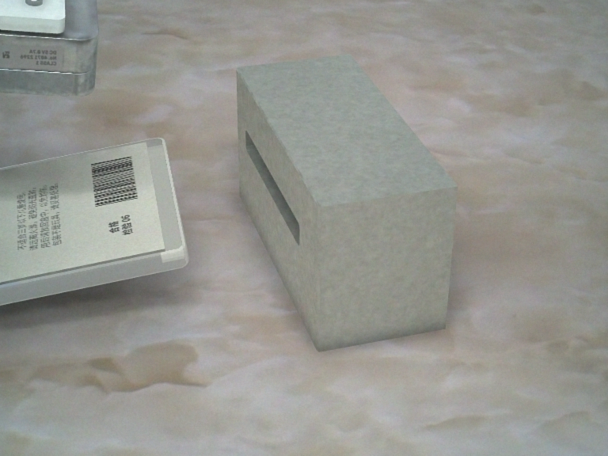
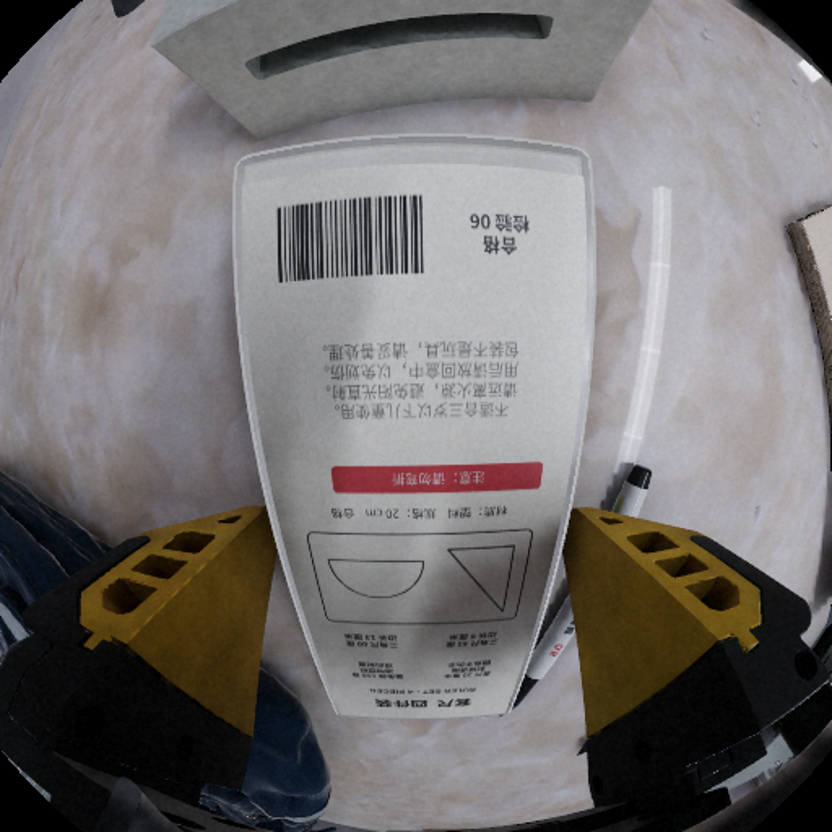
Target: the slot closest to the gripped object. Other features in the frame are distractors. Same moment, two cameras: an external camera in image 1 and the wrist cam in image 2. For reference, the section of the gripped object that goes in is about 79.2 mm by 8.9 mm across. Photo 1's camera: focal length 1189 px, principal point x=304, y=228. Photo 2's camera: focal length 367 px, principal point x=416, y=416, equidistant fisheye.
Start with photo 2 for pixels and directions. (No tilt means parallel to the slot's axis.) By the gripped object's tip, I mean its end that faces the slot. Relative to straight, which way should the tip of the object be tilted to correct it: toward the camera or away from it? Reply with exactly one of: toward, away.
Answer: away
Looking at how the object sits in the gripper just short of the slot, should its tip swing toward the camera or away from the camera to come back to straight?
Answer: Its tip should swing 8° away from the camera.
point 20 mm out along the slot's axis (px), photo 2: x=404, y=82
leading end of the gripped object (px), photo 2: x=412, y=138
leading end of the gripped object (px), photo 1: x=177, y=197
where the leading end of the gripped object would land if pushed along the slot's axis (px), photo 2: x=395, y=32
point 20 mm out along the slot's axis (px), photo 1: x=221, y=191
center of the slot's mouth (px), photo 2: x=396, y=32
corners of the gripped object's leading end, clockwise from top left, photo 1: x=165, y=136, x=169, y=153, x=191, y=266, x=187, y=247
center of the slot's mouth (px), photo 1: x=270, y=184
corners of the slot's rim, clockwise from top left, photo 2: x=242, y=62, x=554, y=16, x=547, y=39, x=258, y=81
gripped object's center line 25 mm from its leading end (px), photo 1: x=114, y=209
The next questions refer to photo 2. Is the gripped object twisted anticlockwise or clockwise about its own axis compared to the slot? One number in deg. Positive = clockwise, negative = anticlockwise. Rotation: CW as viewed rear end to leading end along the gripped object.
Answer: +4
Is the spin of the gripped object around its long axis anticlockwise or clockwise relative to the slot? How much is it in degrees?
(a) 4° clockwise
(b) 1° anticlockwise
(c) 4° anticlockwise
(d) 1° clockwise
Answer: a
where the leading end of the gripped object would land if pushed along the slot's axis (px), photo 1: x=270, y=183
